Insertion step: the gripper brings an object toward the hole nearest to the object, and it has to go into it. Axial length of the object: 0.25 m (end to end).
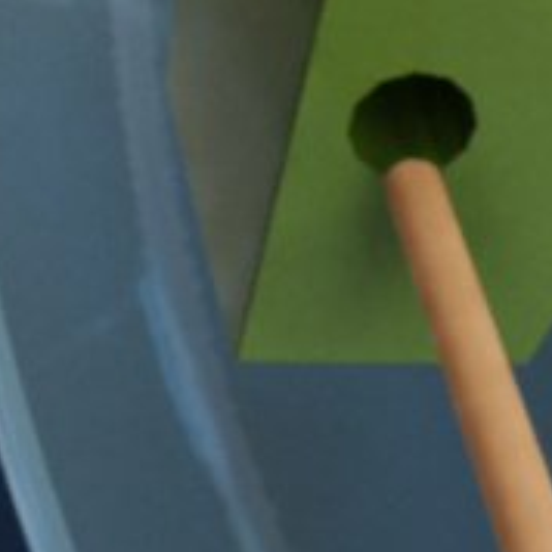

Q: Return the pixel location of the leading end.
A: [408, 174]
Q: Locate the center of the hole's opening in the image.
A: [413, 128]
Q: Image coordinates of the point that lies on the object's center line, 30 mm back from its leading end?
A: [511, 473]
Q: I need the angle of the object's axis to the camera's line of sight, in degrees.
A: 50.3 deg
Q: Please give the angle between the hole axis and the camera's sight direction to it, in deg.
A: 46.6 deg
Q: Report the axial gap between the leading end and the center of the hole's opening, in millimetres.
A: 2 mm
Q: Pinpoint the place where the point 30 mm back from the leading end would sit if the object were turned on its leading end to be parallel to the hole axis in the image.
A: [504, 471]
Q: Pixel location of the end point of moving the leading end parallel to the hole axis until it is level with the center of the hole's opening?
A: [403, 157]
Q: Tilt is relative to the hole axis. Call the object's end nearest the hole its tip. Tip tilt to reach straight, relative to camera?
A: 1.6° away from the camera.
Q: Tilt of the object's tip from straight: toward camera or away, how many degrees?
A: Toward, 1.6°
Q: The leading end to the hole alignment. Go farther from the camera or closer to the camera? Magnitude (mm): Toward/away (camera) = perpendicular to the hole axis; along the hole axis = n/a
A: Closer, 3 mm
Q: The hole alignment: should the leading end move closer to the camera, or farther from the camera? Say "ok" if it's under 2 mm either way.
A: Closer
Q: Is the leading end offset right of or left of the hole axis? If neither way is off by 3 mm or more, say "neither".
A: neither
